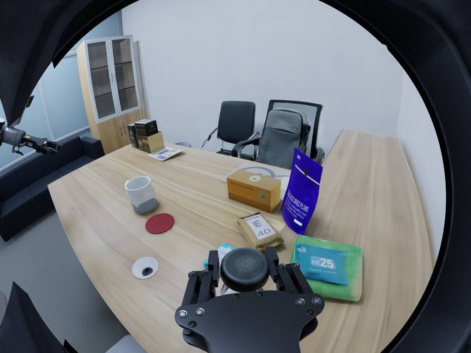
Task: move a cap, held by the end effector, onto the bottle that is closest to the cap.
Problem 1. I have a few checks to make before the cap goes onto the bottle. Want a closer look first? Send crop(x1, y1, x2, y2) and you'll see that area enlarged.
crop(180, 220, 290, 330)
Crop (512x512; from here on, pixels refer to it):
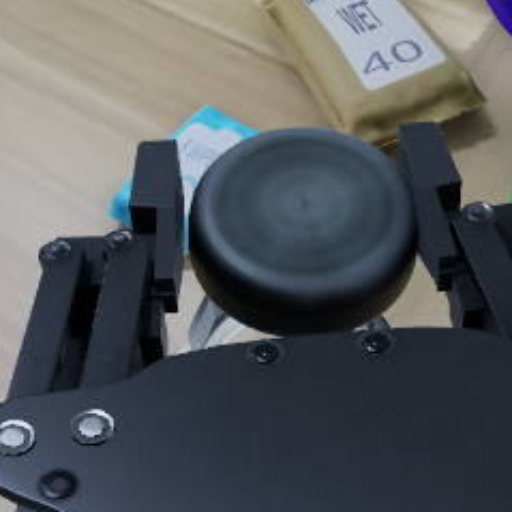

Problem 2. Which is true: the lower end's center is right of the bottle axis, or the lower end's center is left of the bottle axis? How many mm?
5 mm right

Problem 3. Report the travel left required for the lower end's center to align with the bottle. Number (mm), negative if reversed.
+5

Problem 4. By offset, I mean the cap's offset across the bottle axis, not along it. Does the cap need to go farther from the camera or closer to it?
Closer to the camera, by 10 mm.

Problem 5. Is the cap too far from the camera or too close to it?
Too far from the camera, by 10 mm.

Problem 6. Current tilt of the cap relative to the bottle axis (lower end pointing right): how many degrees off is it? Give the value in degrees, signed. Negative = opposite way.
-4.3

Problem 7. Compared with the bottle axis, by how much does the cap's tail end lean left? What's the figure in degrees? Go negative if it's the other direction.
-4.3

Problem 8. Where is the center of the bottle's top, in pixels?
[282, 335]

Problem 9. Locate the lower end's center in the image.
[303, 244]

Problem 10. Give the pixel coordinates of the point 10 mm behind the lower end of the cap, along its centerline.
[305, 212]

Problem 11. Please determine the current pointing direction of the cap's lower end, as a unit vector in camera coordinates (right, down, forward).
[-0.01, 0.88, 0.48]

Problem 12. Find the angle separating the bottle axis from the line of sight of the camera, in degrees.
29.3

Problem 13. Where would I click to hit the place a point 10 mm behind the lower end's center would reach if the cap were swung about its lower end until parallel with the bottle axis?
[301, 213]

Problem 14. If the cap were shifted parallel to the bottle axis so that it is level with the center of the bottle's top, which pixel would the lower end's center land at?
[305, 288]
